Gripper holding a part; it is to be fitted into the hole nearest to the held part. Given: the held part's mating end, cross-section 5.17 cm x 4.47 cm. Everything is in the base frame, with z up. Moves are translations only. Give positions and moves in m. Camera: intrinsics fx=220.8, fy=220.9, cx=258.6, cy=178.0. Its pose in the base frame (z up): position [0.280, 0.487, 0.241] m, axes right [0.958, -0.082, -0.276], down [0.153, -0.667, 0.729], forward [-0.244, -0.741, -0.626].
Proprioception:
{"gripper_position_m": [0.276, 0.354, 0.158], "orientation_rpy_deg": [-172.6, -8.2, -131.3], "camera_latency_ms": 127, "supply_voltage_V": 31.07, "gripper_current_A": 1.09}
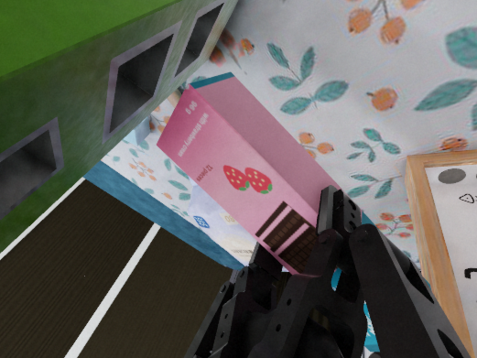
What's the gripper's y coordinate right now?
0.354 m
